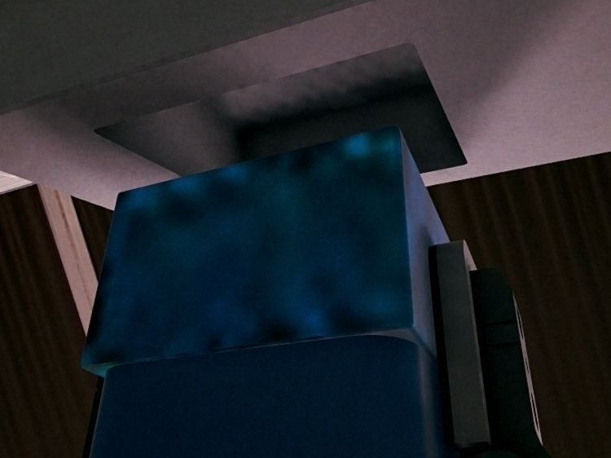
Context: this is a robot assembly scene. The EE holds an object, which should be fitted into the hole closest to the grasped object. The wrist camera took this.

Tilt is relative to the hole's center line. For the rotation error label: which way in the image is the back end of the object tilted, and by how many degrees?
Left, 5°
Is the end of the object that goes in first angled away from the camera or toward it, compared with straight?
away
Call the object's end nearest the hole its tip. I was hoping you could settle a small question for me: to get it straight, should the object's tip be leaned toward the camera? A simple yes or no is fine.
Yes
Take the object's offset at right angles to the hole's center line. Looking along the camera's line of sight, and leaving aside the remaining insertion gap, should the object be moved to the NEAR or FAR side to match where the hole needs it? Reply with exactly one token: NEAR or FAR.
NEAR
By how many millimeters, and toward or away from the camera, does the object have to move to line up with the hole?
13.7 mm toward the camera.
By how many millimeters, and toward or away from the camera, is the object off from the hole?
13.7 mm away from the camera.
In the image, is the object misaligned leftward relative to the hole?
Yes
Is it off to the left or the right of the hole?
left
